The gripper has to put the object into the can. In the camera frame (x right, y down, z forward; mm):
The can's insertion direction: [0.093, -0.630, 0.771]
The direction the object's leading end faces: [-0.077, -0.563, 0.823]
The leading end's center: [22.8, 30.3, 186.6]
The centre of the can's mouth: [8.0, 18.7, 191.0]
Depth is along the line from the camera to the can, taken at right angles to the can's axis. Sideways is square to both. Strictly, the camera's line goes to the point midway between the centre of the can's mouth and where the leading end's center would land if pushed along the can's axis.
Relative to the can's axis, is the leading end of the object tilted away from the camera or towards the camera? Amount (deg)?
away, 5°

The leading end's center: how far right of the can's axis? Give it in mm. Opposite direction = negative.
15.6

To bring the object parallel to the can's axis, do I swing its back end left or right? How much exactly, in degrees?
left, 10°

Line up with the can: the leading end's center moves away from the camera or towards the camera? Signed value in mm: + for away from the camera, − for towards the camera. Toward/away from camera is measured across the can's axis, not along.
-6.5
